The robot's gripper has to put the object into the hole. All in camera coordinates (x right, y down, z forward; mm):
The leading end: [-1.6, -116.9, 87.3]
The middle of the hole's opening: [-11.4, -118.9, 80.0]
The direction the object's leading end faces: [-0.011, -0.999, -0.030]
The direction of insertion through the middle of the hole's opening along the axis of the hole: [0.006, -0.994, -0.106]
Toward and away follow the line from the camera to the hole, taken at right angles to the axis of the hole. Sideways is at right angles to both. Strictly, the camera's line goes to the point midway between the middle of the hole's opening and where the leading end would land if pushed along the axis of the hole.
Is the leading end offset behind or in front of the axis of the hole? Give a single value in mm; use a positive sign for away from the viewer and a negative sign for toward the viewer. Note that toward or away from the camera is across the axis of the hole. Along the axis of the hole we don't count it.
6

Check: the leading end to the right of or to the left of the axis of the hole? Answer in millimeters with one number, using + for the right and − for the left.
10

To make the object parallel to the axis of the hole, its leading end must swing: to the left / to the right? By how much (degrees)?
right, 0.6°

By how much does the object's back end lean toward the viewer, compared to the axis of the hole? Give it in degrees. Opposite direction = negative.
4.4
